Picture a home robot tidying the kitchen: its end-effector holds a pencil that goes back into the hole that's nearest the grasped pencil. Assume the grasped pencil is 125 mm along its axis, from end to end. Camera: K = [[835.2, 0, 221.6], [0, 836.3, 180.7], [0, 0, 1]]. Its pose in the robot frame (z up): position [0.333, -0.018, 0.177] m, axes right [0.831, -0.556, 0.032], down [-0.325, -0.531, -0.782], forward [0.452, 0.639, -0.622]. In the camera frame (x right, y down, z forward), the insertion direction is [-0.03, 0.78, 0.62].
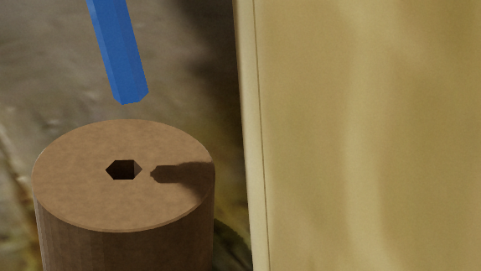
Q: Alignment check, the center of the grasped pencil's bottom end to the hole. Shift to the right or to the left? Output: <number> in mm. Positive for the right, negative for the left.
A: -2.9

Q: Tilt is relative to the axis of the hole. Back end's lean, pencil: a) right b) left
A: b

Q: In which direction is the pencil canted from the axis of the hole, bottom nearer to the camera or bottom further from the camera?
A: nearer

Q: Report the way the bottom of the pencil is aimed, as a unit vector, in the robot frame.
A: [0.15, -0.14, -0.98]

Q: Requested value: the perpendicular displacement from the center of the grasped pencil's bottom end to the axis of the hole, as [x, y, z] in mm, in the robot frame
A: [-2.1, 2.3, 0.0]

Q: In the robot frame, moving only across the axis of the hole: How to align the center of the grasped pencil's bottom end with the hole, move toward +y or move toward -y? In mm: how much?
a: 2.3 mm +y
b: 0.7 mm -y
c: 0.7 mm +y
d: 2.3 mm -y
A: a
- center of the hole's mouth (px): [123, 169]
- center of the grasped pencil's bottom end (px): [131, 95]
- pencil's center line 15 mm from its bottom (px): [117, 44]
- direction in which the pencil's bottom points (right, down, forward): [0.17, 0.79, 0.59]
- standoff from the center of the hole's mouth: 25.3 mm
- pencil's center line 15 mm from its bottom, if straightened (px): [129, 44]
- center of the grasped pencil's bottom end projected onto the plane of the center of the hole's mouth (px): [134, 171]
